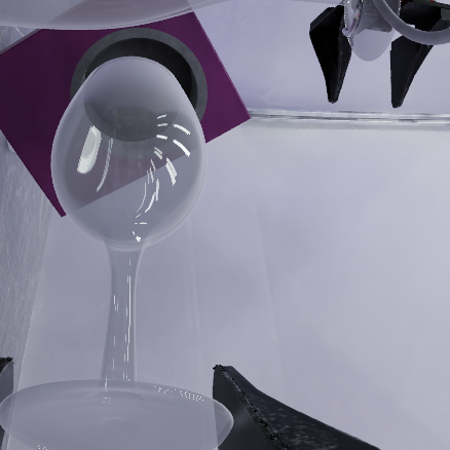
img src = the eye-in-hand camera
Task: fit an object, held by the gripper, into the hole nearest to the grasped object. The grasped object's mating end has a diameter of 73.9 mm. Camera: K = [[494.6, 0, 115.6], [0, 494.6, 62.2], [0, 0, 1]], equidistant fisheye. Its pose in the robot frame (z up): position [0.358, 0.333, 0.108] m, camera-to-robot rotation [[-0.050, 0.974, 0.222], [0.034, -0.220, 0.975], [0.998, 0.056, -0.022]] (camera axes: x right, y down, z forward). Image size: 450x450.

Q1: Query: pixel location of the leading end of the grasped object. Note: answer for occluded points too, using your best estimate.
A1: (131, 102)

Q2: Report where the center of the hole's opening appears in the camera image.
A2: (138, 96)

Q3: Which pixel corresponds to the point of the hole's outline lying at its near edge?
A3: (138, 37)

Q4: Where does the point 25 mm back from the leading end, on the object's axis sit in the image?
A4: (130, 125)

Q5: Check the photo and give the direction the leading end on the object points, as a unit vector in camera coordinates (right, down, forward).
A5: [0.05, -0.45, 0.89]

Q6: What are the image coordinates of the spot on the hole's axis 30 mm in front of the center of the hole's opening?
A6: (139, 110)

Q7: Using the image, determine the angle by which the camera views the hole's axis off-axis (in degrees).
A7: 17 degrees

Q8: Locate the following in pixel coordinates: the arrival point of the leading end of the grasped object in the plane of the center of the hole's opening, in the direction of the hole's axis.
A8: (131, 90)

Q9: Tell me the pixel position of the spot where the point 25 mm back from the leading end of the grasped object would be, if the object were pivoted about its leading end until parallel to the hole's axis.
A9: (131, 115)

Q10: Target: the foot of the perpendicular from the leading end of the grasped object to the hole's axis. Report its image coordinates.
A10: (139, 108)

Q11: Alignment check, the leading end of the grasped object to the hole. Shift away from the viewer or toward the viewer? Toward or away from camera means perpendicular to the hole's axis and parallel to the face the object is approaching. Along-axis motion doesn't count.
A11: Away

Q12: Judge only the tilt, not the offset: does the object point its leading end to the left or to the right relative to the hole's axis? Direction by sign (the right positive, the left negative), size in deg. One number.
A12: 1

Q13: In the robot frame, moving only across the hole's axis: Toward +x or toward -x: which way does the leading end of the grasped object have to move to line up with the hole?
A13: +x

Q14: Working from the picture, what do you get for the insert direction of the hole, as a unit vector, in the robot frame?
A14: [0.00, 1.00, 0.00]

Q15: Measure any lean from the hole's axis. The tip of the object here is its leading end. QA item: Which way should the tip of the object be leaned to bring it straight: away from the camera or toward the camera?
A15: The tip should be leaned 14° away from the camera.

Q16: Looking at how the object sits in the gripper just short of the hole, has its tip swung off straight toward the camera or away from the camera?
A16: Its tip has swung 14° toward the camera.

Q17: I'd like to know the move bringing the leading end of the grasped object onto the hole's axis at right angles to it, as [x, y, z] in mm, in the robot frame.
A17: [3.7, 0.0, 4.8]

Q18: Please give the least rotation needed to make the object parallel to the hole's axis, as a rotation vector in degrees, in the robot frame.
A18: [0, 0, -14]
